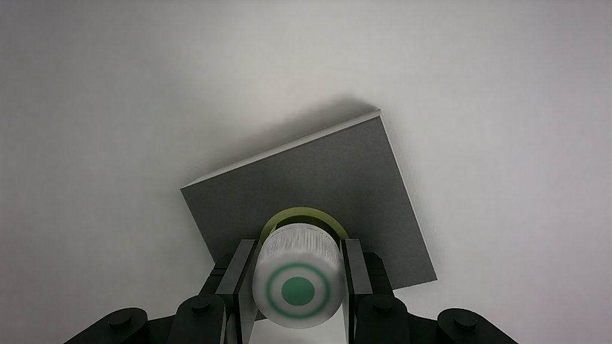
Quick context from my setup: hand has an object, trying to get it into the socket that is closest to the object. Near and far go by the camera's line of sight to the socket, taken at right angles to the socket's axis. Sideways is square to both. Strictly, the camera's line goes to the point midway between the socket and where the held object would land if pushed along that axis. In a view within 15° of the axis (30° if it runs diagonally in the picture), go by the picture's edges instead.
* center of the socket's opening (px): [304, 252]
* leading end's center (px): [300, 259]
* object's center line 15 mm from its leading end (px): [298, 283]
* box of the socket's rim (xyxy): [266, 215, 344, 287]
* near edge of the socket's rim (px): [319, 218]
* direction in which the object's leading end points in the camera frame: [0.02, -0.29, 0.96]
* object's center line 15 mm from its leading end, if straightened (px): [290, 281]
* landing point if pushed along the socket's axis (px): [306, 244]
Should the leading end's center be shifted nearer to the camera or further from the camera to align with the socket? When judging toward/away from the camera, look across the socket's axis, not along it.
further
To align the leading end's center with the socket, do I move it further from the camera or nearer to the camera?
further
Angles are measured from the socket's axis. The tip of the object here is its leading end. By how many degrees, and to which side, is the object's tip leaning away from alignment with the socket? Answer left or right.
10 degrees, left
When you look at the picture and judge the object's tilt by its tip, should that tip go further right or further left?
The tip should go further right.
